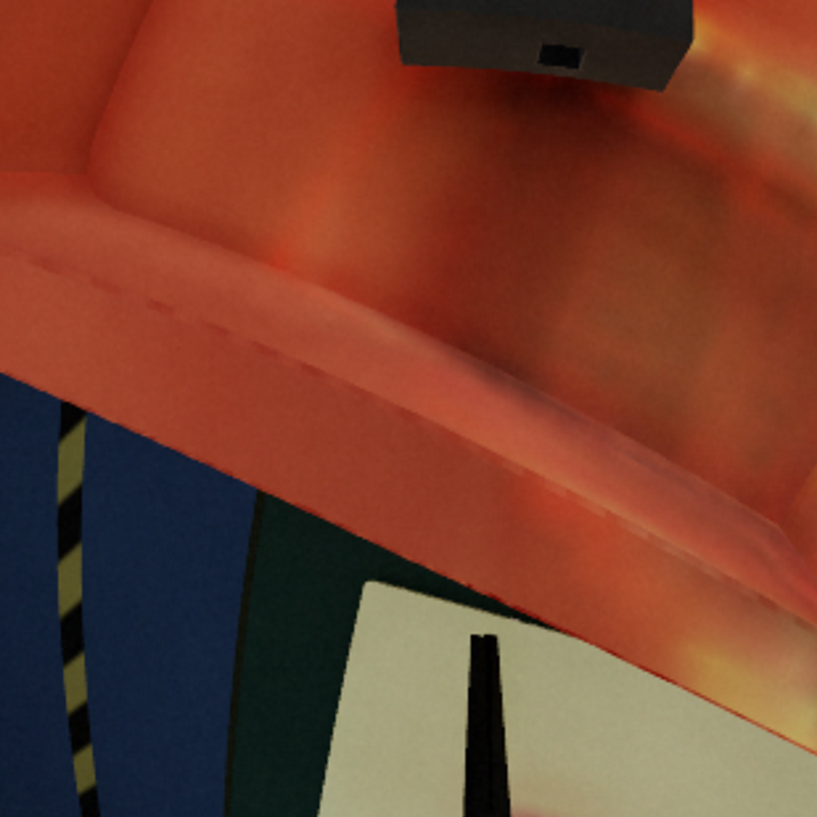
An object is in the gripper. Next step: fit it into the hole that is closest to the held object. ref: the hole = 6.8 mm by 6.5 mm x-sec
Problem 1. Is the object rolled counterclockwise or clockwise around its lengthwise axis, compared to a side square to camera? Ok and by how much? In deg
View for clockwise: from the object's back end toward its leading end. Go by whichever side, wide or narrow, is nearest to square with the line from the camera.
Unclear from this view: somewhere between 38 degrees clockwise and 2 degrees clockwise. A closer look or another angle would help.

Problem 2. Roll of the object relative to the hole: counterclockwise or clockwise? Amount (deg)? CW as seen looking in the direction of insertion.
Hard to tell from this view: somewhere between 30 degrees clockwise and 6 degrees counterclockwise. I'd look again from closer, or from another side.

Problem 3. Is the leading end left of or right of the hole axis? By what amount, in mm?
Left, 5.6 mm

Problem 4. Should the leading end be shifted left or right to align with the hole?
Right

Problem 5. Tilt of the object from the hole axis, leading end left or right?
Left

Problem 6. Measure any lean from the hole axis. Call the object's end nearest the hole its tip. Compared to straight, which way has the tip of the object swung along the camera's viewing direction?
Away from the camera

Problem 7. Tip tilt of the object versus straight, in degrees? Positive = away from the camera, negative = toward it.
+8°

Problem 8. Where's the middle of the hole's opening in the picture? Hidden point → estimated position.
[560, 56]

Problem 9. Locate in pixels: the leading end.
[484, 634]

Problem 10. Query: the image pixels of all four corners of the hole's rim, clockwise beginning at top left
[542, 43], [585, 48], [578, 69], [537, 64]

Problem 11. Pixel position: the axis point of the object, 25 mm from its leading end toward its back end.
[486, 796]

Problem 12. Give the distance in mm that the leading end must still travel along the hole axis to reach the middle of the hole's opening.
95.3 mm

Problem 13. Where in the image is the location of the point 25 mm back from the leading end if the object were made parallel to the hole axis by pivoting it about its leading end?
[476, 789]

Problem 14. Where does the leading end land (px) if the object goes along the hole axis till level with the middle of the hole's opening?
[525, 52]

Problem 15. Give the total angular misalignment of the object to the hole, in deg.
9 degrees
